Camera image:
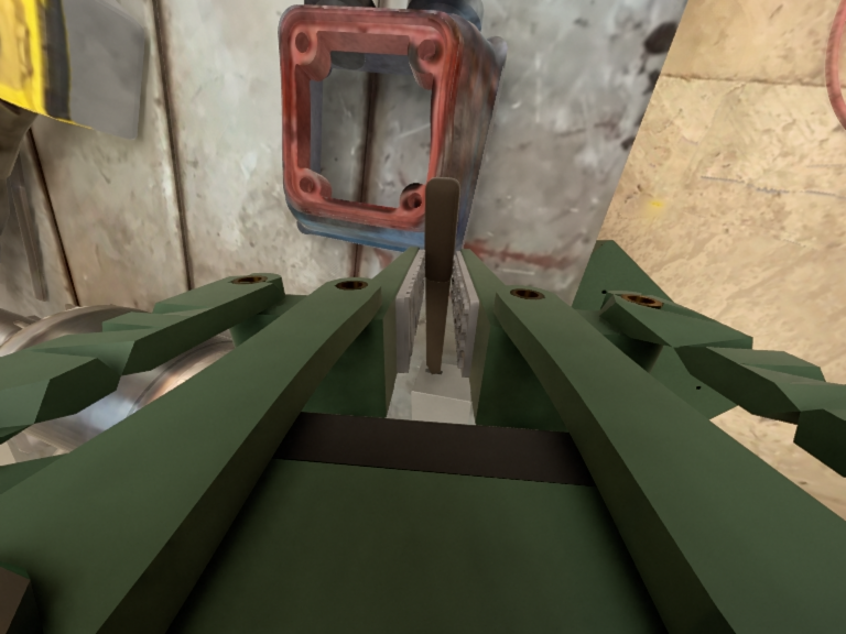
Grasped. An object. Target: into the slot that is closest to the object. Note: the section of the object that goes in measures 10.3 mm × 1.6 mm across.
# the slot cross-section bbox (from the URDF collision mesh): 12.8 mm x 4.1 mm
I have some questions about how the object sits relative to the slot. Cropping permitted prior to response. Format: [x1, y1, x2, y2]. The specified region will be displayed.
[380, 310, 500, 430]
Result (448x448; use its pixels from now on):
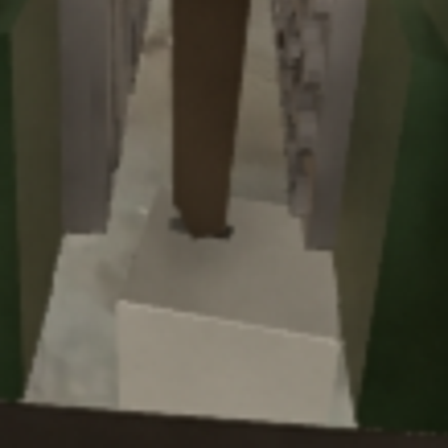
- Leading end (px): (197, 238)
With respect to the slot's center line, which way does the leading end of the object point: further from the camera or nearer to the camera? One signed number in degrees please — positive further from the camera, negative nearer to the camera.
9
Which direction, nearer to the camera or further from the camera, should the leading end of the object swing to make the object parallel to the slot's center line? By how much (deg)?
Nearer, 9 degrees
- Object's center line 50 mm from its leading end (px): (207, 32)
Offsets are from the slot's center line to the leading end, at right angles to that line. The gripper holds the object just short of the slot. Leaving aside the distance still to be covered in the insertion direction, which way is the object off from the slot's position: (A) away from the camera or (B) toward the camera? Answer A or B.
B
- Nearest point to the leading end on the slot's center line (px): (200, 212)
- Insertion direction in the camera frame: [0.00, 0.86, 0.51]
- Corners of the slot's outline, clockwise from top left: (170, 216), (233, 226), (230, 240), (165, 230)
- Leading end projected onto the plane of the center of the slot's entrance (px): (196, 254)
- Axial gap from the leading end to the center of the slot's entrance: 4.2 mm
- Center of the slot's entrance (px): (200, 228)
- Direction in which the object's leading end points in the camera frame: [-0.01, 0.78, 0.63]
